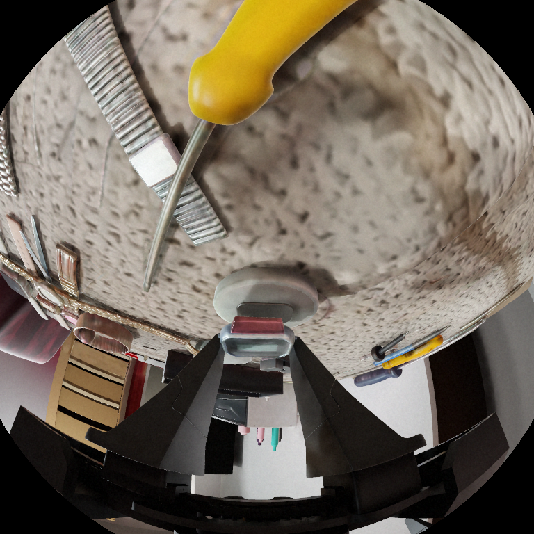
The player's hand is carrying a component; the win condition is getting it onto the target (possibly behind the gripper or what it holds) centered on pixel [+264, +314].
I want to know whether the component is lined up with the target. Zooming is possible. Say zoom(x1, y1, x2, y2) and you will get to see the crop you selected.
zoom(210, 250, 330, 370)
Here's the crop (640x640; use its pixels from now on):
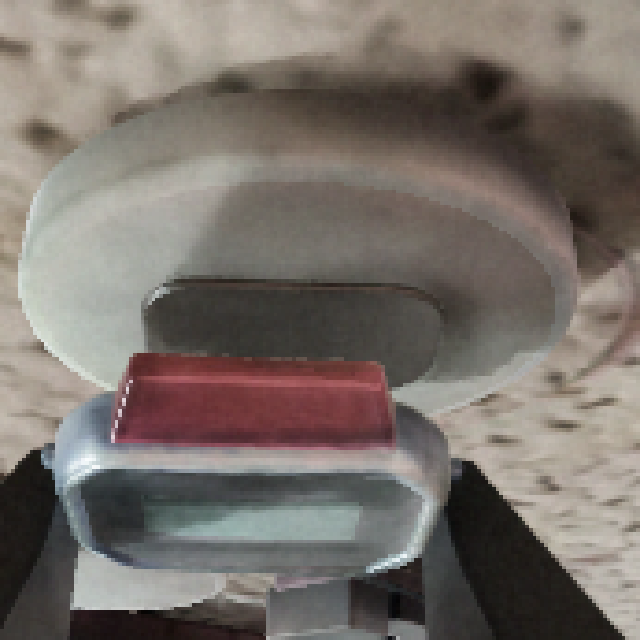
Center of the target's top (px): [291, 344]
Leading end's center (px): [252, 455]
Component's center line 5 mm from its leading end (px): [251, 503]
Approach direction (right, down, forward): [0.01, -0.77, 0.64]
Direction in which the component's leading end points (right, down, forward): [0.00, -0.72, 0.69]
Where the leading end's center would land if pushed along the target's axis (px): [256, 340]

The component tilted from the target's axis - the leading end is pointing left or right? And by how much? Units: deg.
0°

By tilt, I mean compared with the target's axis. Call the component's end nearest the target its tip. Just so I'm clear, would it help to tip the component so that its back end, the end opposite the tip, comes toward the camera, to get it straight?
No

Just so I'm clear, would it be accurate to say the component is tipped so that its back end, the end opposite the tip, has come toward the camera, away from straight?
Yes
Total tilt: 4°
